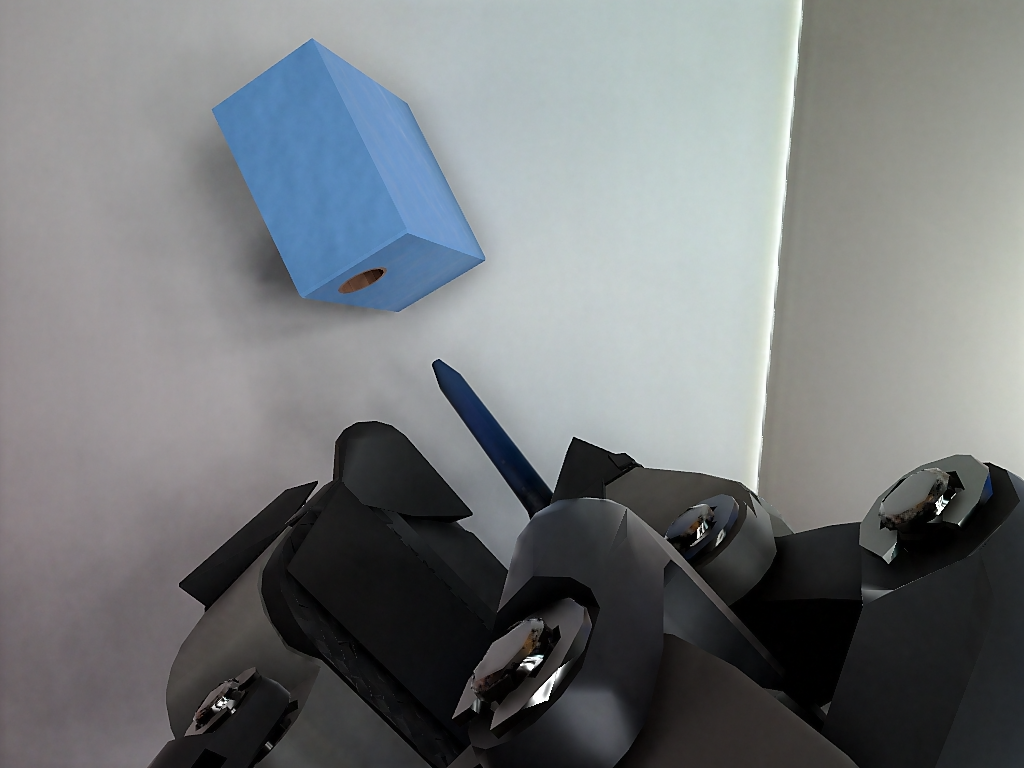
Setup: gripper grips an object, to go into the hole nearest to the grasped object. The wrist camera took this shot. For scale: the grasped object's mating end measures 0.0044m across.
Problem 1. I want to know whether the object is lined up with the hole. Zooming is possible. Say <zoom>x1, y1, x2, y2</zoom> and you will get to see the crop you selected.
<zoom>240, 210, 640, 610</zoom>
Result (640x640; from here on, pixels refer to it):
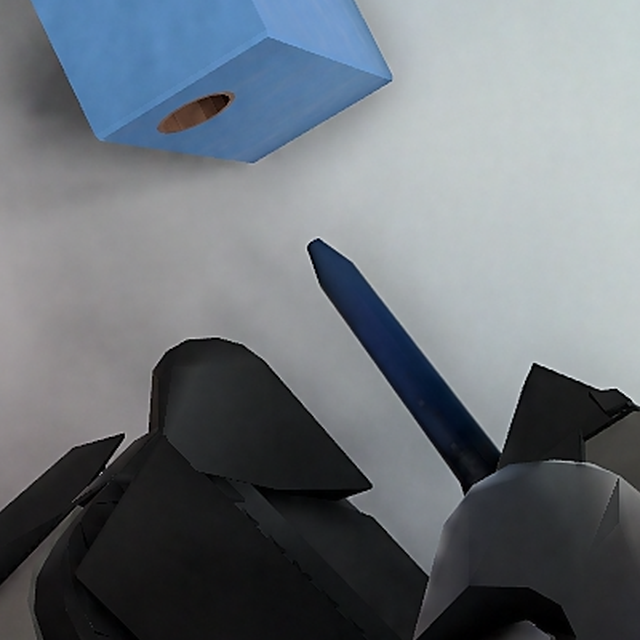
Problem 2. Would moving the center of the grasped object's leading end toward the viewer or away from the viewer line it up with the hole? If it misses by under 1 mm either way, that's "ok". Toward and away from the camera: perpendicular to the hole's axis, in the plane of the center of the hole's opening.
ok
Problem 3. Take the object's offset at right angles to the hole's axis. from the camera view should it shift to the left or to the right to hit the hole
to the left
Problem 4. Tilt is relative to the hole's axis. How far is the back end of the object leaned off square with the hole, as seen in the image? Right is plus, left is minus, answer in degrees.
9.8°
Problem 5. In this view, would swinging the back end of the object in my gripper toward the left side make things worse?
No
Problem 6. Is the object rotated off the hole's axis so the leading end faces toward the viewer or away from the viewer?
away
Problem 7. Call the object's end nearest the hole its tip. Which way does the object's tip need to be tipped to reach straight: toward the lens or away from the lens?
Toward the lens, by 10.5°.
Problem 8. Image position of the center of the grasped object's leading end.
(313, 243)
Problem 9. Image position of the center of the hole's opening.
(196, 112)
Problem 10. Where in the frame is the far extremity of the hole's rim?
(201, 122)
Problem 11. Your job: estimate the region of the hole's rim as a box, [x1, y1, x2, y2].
[162, 94, 229, 131]
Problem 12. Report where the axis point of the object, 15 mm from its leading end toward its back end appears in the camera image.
(403, 364)
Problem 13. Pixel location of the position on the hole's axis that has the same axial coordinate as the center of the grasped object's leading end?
(270, 264)
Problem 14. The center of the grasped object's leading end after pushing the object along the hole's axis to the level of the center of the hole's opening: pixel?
(238, 92)
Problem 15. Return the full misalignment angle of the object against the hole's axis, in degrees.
14.3
